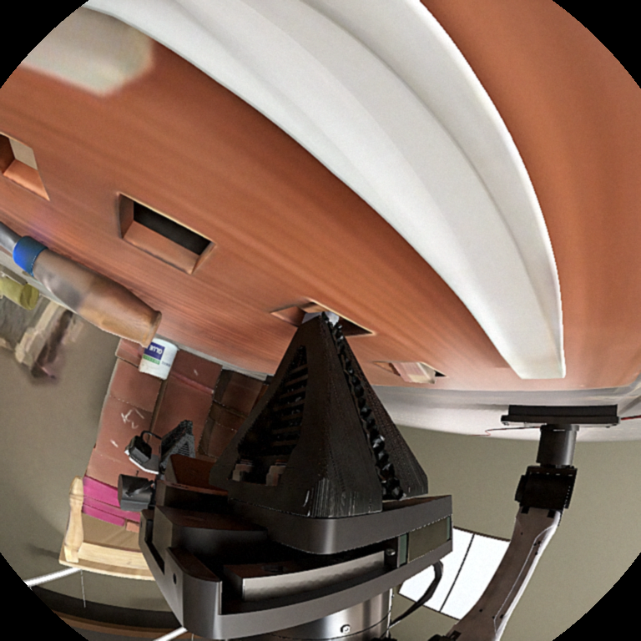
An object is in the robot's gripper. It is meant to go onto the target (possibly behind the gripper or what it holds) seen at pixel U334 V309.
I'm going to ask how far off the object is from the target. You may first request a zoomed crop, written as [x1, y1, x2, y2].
[240, 220, 400, 380]
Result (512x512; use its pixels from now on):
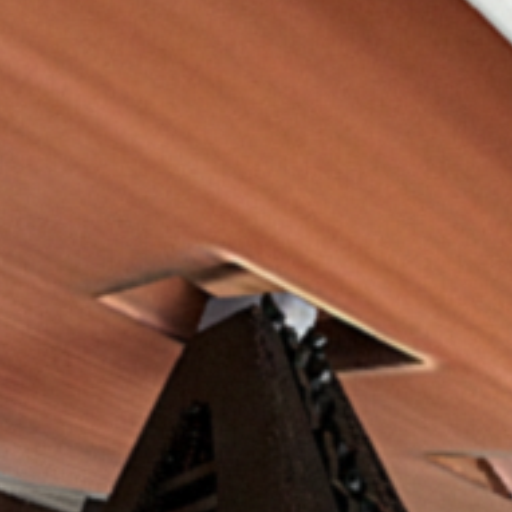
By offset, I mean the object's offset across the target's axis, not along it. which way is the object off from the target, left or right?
left
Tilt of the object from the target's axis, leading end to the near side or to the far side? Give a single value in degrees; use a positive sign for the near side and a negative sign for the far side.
+4
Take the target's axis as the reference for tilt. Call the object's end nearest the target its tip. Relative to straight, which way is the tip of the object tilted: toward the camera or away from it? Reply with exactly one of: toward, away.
toward
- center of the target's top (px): (303, 287)
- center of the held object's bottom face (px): (263, 302)
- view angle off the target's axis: 68 deg
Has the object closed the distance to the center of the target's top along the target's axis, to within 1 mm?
no
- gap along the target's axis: 3.7 mm
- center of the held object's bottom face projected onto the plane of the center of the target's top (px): (270, 278)
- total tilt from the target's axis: 5 deg
